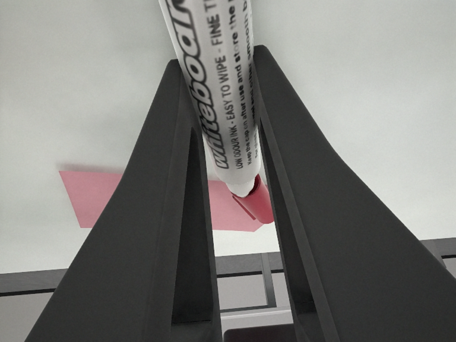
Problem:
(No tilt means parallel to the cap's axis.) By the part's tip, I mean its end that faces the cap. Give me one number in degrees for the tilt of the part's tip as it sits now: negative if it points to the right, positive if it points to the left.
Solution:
+13°
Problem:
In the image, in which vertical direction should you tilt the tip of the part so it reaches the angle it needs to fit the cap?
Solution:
Up
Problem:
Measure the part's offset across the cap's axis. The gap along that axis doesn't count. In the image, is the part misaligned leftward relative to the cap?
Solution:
No
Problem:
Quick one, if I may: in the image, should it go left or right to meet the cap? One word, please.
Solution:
left
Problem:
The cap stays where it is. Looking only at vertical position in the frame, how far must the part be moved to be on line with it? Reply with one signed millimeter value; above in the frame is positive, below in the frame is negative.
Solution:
+9 mm
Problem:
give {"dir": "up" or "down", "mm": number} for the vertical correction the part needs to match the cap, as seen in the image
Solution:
{"dir": "up", "mm": 9}
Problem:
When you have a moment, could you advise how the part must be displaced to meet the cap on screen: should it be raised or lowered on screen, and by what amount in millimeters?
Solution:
Raised, 9 mm
